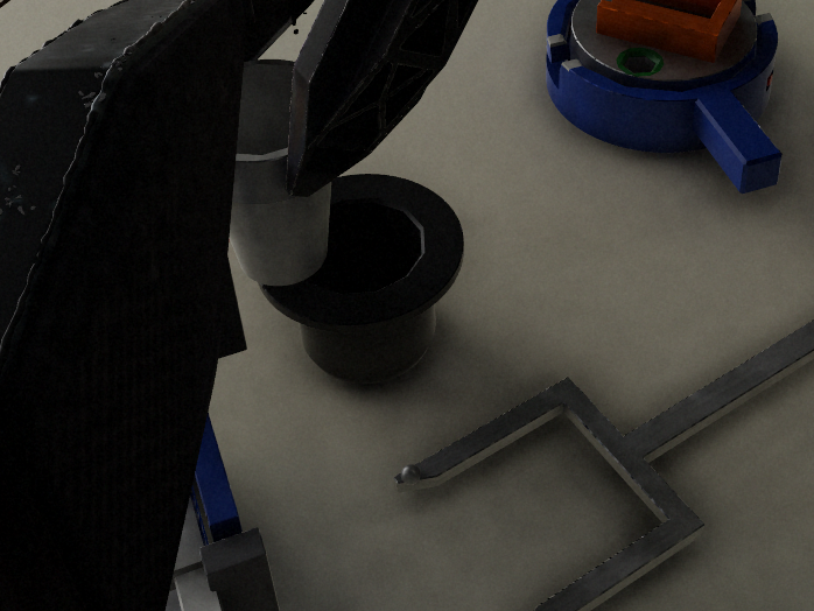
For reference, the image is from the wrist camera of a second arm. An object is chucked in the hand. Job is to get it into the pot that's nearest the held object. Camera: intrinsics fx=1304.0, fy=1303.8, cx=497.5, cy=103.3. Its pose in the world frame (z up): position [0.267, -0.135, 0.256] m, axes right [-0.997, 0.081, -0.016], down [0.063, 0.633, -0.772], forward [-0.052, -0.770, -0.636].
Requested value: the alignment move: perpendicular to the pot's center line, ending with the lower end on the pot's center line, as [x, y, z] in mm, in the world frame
[-16.6, -8.4, 0.0]
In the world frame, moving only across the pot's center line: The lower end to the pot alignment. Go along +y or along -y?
-y
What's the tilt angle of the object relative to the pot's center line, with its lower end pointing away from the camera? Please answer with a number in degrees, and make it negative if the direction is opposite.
+1
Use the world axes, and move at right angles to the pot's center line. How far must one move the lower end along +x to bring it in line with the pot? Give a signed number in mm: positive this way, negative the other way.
-17
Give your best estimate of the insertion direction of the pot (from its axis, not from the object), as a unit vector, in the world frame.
[0.00, 0.00, -1.00]
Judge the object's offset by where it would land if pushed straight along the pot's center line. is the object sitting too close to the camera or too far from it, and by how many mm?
too close to the camera, 6 mm
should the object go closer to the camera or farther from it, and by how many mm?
farther from the camera, 6 mm
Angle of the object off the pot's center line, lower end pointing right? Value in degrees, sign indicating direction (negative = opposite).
0
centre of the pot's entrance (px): [358, 244]
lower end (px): [283, 253]
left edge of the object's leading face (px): [238, 260]
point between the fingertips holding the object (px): [265, 145]
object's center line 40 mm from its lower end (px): [262, 122]
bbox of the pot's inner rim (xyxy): [294, 199, 422, 291]
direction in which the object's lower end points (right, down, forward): [0.00, 0.76, 0.65]
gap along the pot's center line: 7 mm
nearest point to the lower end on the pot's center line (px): [356, 223]
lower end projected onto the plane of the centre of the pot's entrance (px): [287, 275]
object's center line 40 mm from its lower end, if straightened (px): [260, 120]
